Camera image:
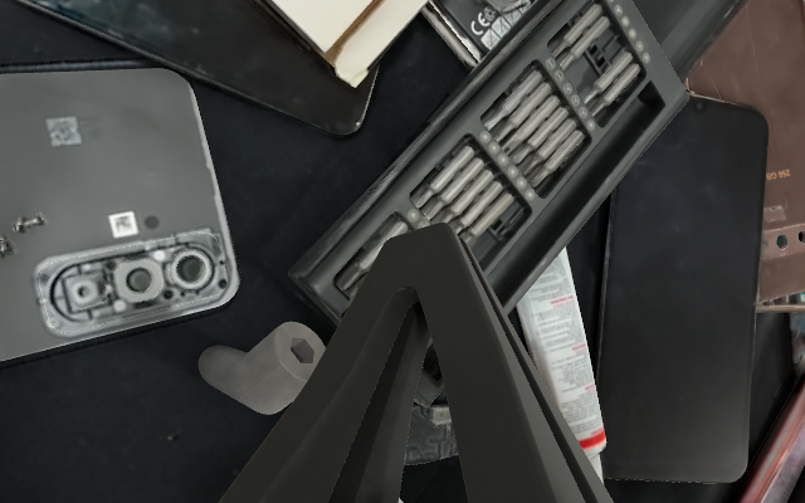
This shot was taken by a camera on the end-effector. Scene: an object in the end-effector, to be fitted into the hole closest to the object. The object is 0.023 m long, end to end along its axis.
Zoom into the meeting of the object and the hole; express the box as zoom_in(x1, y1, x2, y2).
zoom_in(230, 280, 360, 410)
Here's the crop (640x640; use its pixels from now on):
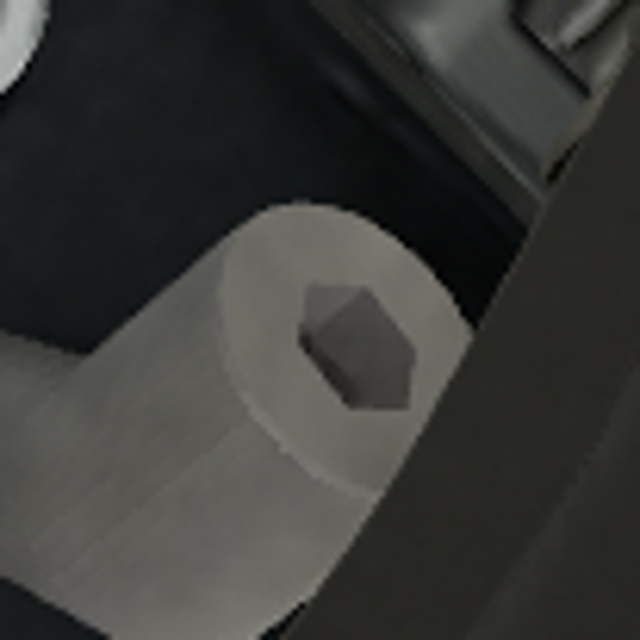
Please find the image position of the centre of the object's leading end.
(551, 177)
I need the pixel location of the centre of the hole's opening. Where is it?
(357, 346)
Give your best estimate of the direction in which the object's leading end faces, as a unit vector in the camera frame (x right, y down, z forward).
[-0.58, 0.63, 0.52]
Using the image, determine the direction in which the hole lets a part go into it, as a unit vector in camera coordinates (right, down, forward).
[-0.68, 0.57, 0.47]
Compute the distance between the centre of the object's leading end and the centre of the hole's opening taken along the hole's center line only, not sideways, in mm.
18 mm
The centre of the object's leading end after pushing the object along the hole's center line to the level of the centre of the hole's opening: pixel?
(310, 374)
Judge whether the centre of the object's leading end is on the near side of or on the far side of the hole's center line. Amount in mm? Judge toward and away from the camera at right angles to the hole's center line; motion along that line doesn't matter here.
near side, 4 mm
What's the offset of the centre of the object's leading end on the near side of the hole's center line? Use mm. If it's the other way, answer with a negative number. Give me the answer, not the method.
4
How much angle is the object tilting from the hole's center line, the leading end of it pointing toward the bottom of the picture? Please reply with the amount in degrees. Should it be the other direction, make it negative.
6
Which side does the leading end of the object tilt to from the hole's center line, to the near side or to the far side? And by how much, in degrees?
far side, 4°
